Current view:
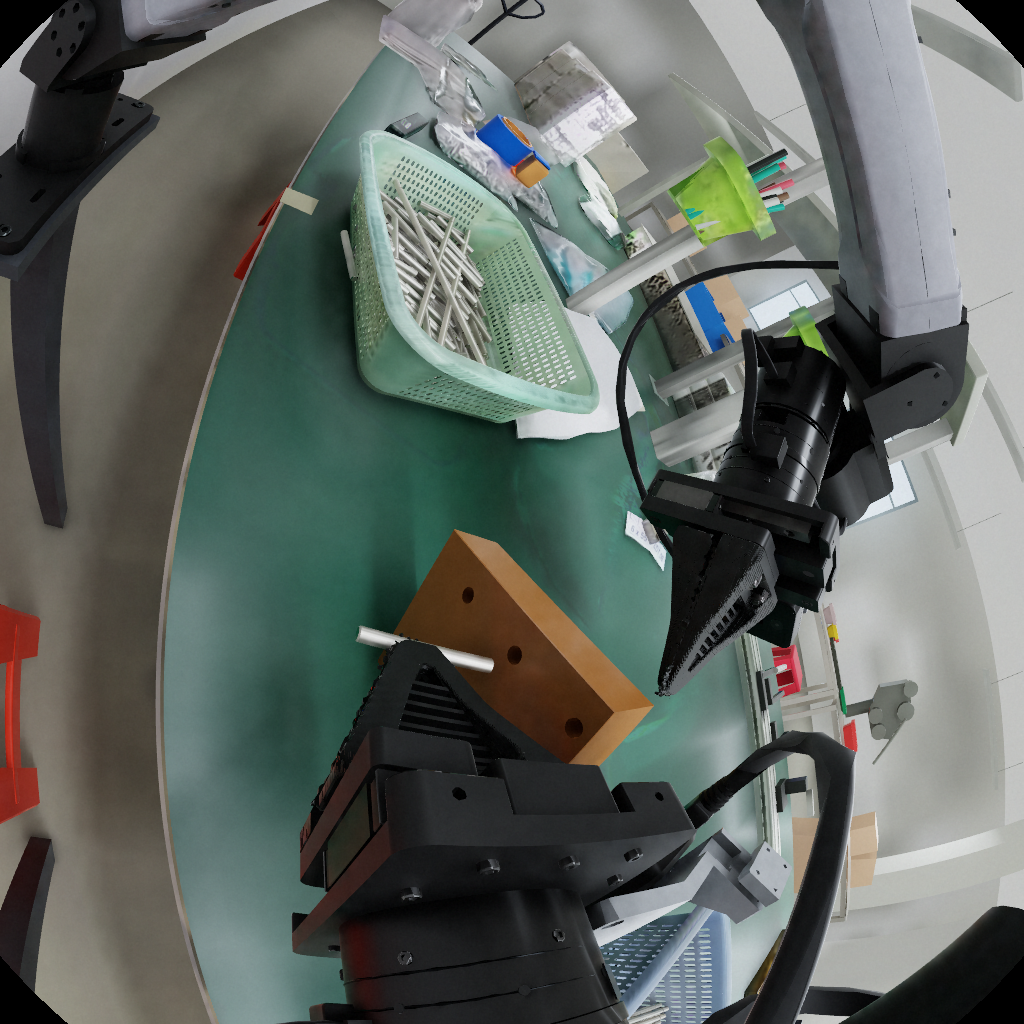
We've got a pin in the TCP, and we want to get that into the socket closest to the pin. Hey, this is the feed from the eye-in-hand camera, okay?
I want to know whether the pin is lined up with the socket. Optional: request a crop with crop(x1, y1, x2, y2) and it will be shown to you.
crop(420, 600, 550, 730)
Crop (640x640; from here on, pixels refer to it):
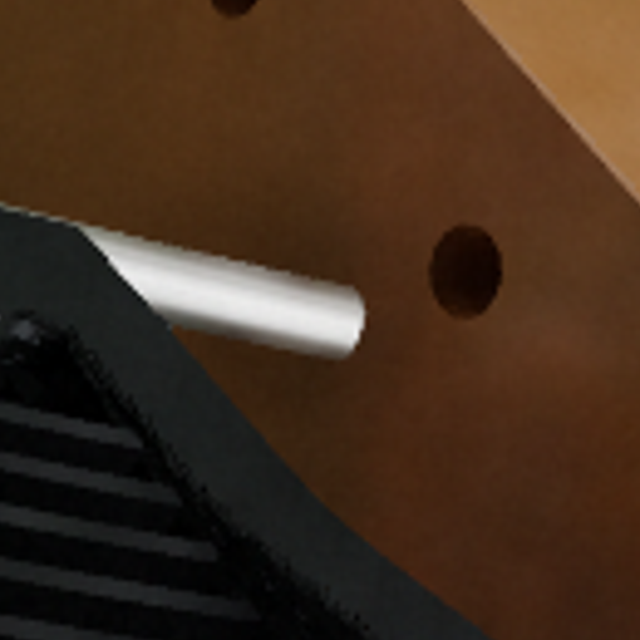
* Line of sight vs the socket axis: 42.1°
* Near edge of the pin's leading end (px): (368, 324)
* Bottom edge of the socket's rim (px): (462, 319)
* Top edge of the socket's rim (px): (467, 223)
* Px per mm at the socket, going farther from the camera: 9.0
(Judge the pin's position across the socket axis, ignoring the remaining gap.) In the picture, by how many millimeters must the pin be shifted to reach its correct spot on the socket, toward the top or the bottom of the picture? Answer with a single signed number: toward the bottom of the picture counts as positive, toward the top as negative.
-5 mm
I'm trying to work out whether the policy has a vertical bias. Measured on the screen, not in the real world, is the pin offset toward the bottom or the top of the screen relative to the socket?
Bottom
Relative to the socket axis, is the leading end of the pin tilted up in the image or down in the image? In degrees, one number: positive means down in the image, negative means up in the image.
7.8
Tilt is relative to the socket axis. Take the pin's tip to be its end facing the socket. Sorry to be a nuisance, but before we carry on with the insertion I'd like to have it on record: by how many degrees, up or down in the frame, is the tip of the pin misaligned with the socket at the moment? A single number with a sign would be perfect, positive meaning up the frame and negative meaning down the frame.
-7.8°
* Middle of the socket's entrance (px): (465, 271)
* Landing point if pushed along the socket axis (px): (424, 328)
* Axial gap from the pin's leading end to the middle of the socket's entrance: 9 mm
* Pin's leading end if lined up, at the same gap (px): (390, 266)
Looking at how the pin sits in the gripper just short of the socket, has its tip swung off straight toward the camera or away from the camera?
Its tip has swung 16.4° toward the camera.
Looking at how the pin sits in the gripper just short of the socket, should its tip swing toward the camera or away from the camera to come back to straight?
Its tip should swing 16.4° away from the camera.
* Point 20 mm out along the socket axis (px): (289, 258)
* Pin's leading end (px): (349, 324)
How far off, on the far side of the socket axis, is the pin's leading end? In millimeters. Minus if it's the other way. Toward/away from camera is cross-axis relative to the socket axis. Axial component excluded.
4
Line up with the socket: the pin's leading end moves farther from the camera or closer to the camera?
Closer
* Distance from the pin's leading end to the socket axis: 7 mm
